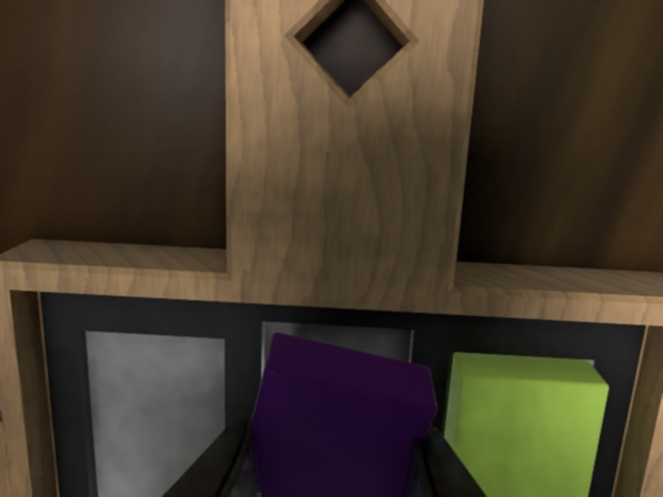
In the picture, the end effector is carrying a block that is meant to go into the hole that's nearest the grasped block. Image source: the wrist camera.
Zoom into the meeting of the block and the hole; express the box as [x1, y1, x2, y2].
[250, 187, 560, 497]
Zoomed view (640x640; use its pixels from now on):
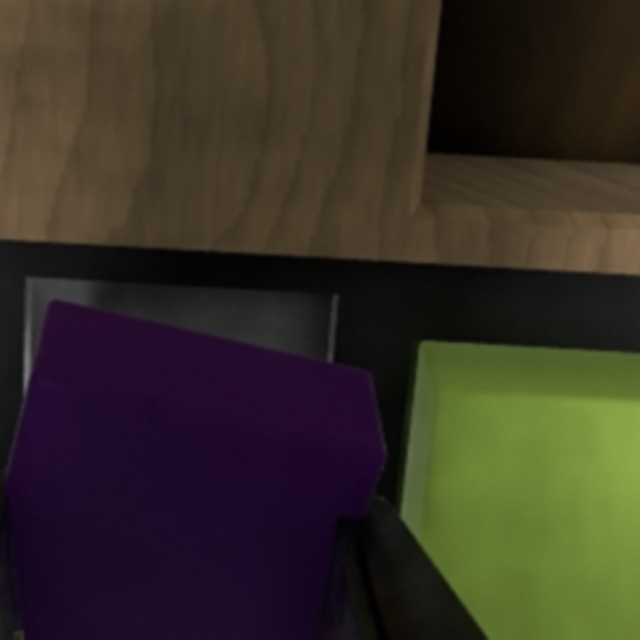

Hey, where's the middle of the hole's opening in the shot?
(174, 426)

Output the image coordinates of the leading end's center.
(172, 460)

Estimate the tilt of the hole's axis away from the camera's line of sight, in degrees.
30°

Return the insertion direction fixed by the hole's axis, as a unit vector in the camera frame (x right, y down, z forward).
[0.04, -0.27, 0.96]

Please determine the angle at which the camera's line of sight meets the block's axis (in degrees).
39°

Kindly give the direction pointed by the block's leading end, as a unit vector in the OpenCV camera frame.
[0.04, -0.41, 0.91]

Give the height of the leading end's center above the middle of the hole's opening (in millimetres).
14 mm

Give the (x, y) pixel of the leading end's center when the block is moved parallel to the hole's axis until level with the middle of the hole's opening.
(177, 384)

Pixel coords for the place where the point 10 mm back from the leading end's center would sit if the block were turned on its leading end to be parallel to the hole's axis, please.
(167, 529)

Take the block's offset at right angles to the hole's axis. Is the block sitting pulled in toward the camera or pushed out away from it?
Pulled in toward the camera, 5 mm.

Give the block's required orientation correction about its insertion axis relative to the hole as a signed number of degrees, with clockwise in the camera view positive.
-12°

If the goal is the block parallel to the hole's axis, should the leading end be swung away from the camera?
Yes

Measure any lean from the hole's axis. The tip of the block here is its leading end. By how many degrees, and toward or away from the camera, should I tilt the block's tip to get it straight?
8 degrees, away from the camera.

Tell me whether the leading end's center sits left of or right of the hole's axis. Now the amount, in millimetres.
0 mm

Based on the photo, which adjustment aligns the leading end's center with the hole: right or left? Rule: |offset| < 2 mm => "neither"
neither

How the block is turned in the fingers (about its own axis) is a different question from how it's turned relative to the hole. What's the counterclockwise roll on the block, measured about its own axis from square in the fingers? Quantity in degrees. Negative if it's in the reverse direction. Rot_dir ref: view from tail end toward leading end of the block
-12
